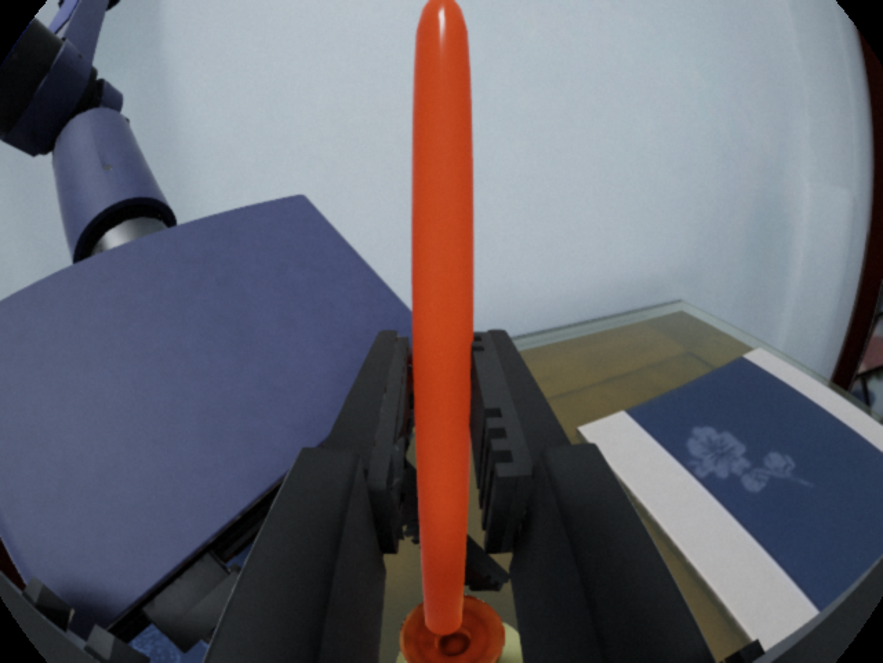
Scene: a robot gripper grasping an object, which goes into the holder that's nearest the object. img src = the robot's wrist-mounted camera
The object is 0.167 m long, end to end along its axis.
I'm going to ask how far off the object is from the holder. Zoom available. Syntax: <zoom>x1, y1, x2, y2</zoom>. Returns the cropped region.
<zoom>360, 493, 530, 663</zoom>
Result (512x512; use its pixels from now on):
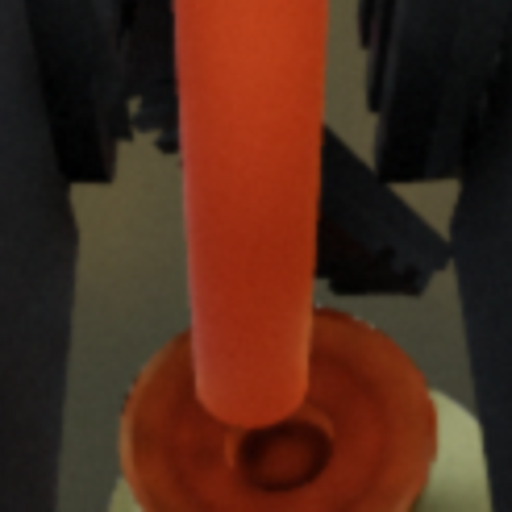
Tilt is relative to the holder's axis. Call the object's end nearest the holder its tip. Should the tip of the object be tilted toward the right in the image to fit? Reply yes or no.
yes
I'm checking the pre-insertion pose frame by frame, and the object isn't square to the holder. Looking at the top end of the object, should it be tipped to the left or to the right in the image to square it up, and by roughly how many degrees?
To the left, about 8.9°
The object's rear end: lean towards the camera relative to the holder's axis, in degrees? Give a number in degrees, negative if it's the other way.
-9.2
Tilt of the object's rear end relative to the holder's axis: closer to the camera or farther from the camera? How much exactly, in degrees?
Farther, 9.2 degrees
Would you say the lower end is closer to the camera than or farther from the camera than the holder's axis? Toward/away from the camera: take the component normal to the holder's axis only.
Farther
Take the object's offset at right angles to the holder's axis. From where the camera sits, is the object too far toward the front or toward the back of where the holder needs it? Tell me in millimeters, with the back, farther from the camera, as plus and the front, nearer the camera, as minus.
+4 mm
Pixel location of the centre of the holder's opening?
(275, 432)
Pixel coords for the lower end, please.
(251, 387)
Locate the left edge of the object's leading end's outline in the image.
(197, 398)
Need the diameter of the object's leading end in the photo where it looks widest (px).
110 px
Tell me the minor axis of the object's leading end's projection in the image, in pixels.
85 px
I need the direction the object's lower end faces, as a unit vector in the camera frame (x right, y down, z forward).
[0.00, 0.97, 0.23]
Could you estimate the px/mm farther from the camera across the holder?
7.9
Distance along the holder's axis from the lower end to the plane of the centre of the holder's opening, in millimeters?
6 mm
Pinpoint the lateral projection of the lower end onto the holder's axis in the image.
(270, 417)
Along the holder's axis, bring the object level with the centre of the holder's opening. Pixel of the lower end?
(257, 404)
